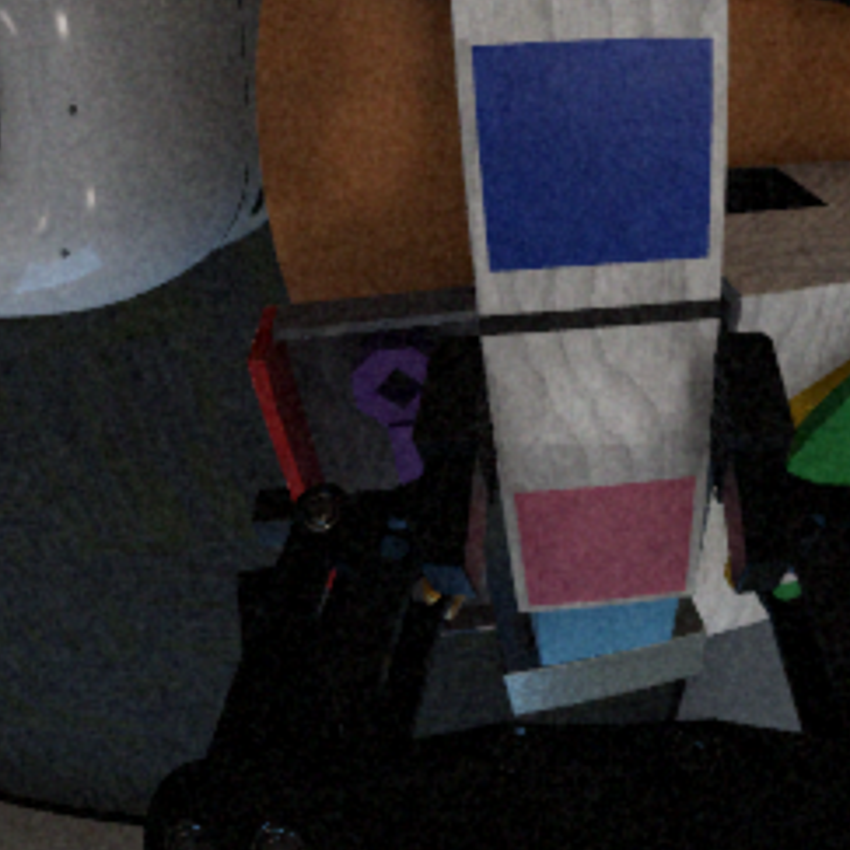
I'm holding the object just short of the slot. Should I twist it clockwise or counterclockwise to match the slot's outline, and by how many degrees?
Counterclockwise, 8 degrees.
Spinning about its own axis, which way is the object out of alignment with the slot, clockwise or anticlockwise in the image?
It's out clockwise.
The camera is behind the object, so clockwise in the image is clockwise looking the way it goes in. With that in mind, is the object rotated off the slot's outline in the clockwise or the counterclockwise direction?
It's rotated off in the clockwise direction.
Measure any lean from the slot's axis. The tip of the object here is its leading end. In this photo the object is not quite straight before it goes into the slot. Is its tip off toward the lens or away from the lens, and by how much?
Toward the lens, 4°
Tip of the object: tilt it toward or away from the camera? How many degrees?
Away, 4°
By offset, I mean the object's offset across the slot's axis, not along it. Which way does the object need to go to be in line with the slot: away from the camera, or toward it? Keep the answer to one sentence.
It needs to go away from the camera.
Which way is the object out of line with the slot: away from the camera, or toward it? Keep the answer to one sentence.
It is out of line toward the camera.
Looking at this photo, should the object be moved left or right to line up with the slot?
It should be moved left.
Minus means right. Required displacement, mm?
3 mm
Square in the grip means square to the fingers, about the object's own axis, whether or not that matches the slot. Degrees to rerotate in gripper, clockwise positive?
+6°
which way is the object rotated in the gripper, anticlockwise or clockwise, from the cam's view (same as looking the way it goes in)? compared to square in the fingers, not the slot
anticlockwise
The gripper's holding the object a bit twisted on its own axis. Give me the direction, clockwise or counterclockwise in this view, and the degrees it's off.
Counterclockwise, 6°
